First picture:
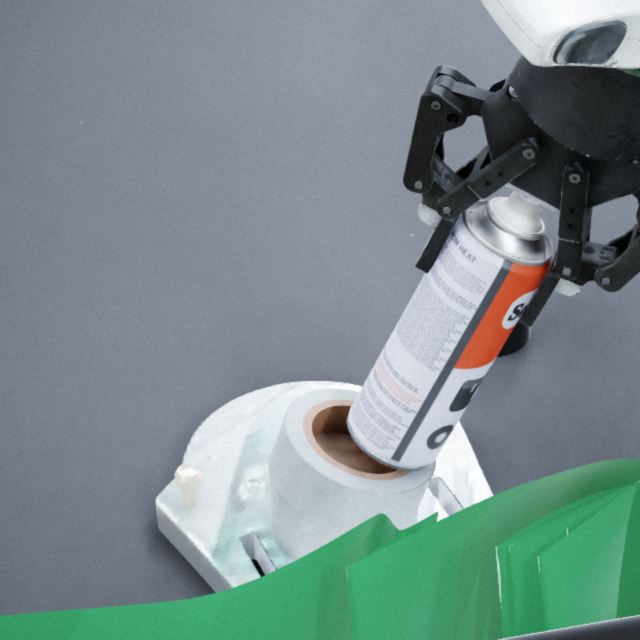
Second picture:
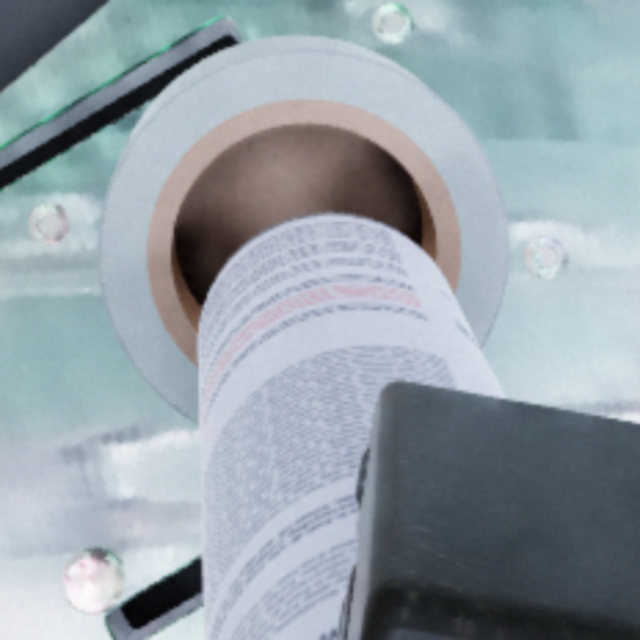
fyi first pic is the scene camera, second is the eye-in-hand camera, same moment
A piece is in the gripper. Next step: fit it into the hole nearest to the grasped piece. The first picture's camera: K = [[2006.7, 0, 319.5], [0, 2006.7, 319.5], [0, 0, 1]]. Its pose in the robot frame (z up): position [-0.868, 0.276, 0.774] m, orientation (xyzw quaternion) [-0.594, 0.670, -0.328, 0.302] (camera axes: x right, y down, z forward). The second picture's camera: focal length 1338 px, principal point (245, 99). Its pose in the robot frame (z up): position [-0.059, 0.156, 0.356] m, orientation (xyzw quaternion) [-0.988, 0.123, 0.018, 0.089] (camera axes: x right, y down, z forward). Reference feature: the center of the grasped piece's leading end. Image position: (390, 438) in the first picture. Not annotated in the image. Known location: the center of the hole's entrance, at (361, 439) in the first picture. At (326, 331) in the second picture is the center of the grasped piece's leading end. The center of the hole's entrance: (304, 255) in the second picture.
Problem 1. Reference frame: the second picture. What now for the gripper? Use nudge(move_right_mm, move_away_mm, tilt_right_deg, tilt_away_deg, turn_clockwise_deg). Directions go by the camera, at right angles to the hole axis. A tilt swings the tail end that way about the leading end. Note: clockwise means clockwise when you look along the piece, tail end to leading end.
nudge(-0.6, -15.7, 0, -6, 0)
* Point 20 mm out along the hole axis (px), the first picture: (372, 410)
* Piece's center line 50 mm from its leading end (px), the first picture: (430, 368)
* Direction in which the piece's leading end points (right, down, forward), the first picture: [-0.40, 0.76, 0.52]
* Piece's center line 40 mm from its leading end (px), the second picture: (349, 424)
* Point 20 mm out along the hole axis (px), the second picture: (311, 282)
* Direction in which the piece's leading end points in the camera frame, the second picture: [-0.04, -0.24, 0.97]
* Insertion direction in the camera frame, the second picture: [-0.02, -0.14, 0.99]
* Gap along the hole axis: 3.4 mm
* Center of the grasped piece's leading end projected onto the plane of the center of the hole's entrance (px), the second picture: (325, 326)
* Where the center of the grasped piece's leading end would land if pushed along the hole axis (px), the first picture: (388, 443)

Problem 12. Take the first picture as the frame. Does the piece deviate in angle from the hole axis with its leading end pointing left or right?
Left

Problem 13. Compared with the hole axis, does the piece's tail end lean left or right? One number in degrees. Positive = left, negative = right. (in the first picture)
-6
